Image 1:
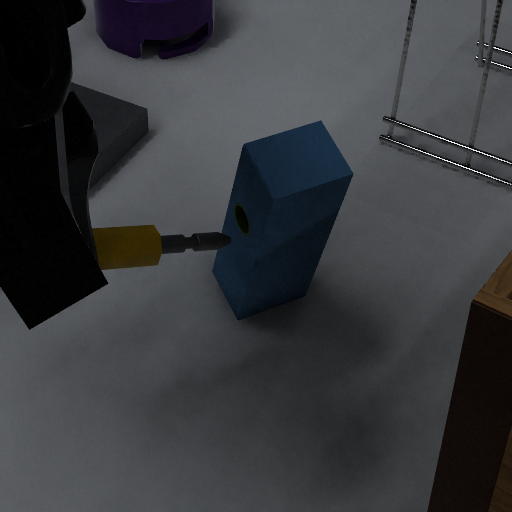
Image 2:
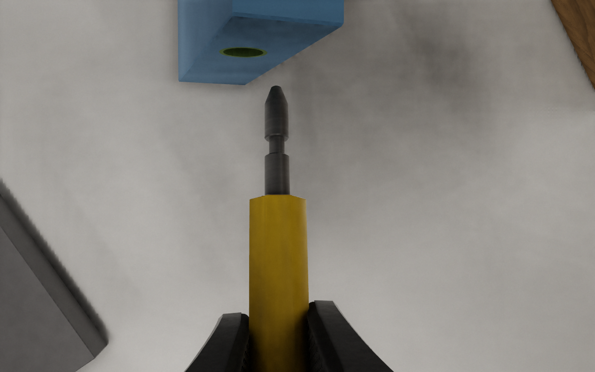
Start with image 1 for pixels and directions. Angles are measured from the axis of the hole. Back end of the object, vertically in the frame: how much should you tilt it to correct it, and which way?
12°, down
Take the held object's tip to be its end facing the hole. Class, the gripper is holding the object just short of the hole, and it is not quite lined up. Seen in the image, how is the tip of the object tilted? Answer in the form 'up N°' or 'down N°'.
down 12°
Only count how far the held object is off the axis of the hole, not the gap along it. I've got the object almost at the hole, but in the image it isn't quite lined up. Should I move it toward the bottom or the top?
top
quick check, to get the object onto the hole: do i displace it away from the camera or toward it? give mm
away from the camera, 6.2 mm
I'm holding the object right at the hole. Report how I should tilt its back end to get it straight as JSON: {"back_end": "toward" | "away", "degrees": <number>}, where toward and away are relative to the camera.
{"back_end": "away", "degrees": 13}
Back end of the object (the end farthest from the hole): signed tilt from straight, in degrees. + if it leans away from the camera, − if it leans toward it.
-13°
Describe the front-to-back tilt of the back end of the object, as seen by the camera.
Leaning toward the camera
